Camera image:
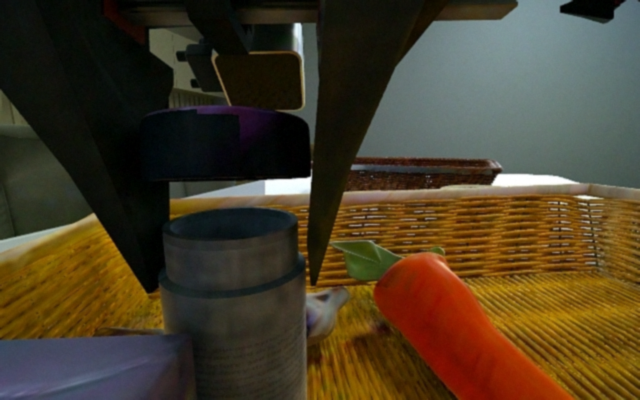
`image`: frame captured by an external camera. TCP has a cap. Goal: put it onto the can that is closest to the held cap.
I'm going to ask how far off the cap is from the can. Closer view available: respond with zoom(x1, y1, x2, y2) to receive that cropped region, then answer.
zoom(90, 30, 340, 280)
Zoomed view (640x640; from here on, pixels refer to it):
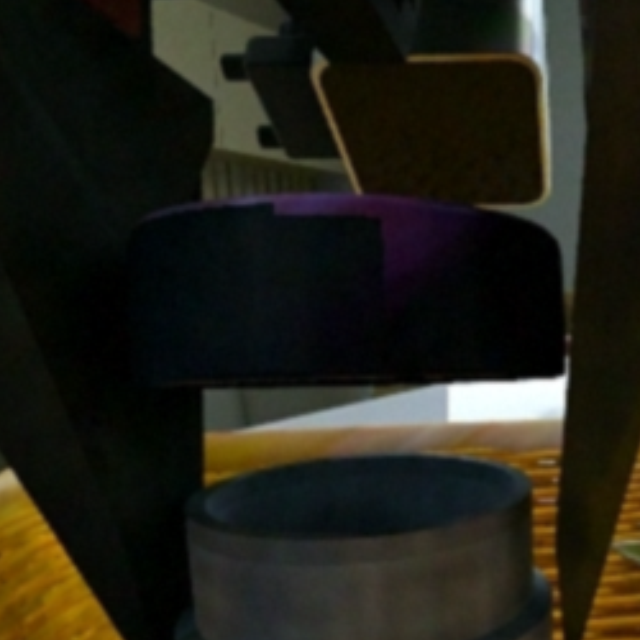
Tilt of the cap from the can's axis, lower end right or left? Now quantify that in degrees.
left, 1°
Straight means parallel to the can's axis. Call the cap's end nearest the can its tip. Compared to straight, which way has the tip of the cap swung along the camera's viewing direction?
Toward the camera
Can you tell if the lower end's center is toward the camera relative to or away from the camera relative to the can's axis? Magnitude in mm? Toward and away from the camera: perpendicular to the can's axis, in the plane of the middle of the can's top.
away, 3.2 mm
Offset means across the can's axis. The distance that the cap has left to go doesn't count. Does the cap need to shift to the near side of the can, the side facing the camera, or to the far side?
near
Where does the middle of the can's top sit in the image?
[367, 487]
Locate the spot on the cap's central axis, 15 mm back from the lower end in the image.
[359, 259]
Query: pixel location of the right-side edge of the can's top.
[531, 475]
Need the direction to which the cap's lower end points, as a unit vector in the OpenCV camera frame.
[0.03, 1.00, 0.05]
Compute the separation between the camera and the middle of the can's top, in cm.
10.1 cm
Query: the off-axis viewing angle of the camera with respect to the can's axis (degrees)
76°
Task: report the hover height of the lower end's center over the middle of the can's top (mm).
12.3 mm
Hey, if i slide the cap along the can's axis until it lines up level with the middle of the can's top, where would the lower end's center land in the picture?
[370, 481]
